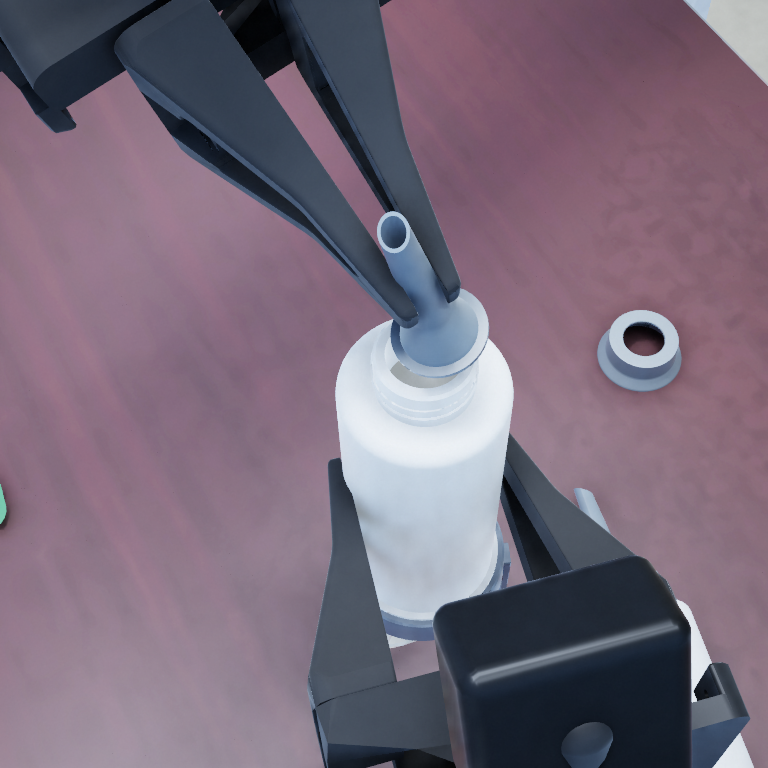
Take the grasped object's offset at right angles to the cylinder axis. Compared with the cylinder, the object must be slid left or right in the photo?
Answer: Left

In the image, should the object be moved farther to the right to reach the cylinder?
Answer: No

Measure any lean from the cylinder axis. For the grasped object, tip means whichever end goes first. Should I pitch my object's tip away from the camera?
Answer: No.

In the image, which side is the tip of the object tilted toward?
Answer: Right

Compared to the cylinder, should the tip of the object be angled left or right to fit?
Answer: Left.
